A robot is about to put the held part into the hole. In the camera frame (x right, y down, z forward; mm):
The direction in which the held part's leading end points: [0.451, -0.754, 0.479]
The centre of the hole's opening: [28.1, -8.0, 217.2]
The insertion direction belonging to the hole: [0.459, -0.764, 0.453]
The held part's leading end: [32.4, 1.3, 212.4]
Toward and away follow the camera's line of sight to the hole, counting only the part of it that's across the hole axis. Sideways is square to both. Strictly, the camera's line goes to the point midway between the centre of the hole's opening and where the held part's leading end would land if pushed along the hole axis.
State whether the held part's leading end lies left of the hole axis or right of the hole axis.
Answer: Right
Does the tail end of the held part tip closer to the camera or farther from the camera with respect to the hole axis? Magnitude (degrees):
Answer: 2° closer
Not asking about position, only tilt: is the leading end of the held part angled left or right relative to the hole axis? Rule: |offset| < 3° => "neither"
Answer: neither
